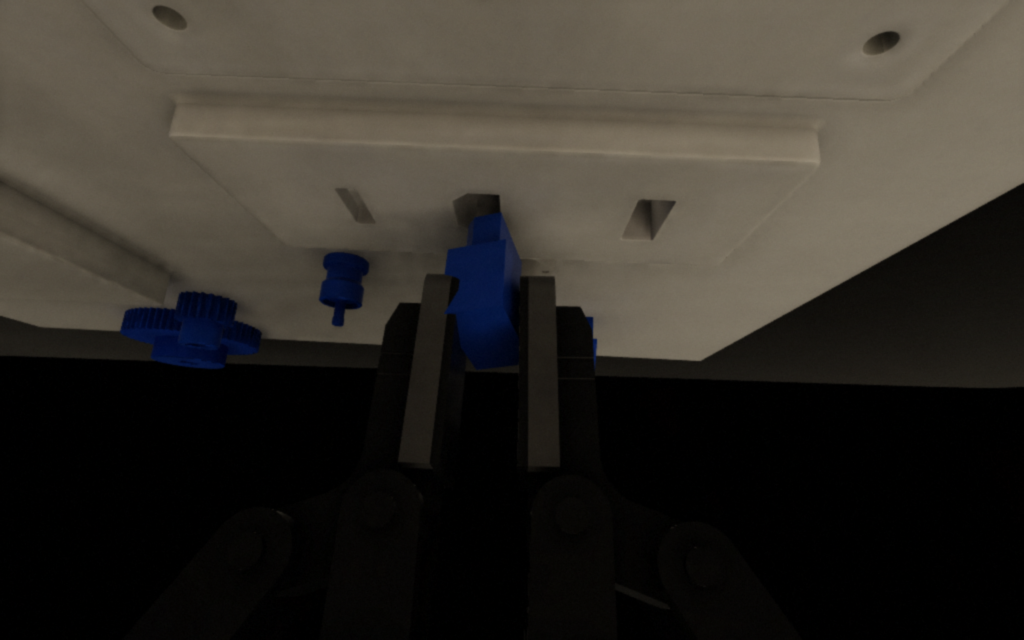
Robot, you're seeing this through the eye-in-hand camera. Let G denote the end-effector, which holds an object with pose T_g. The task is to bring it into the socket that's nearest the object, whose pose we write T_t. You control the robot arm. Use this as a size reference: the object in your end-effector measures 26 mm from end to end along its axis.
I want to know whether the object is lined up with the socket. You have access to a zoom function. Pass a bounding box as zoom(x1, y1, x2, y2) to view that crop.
zoom(340, 160, 600, 420)
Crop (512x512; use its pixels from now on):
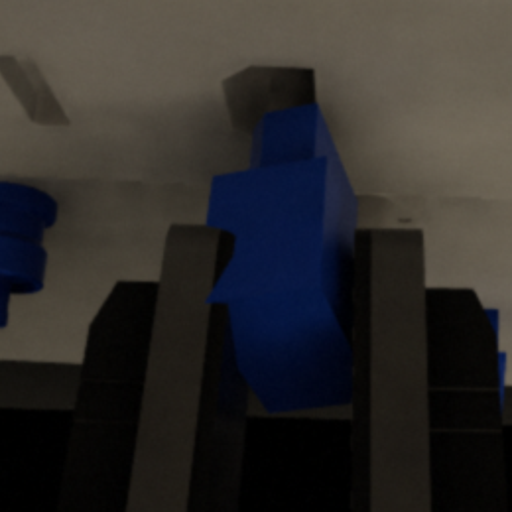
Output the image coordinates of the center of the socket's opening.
(271, 108)
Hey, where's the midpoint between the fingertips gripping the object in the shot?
(297, 331)
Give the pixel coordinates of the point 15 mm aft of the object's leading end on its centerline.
(297, 265)
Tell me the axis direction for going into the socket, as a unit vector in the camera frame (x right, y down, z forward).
[0.05, -0.96, 0.27]
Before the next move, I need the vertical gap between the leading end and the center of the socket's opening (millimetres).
5.5
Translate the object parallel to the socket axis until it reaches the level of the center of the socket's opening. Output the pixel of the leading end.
(308, 117)
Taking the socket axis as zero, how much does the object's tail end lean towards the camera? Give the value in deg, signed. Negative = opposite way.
20
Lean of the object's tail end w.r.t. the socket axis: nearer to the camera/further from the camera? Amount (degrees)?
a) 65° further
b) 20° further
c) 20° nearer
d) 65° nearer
c
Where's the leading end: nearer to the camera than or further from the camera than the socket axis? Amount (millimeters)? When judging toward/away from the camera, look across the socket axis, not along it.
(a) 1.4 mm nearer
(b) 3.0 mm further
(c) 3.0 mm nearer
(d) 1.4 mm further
d
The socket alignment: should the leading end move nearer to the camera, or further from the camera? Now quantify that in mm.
1.4 mm nearer
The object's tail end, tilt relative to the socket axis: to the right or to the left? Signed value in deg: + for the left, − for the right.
0
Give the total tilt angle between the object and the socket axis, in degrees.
20
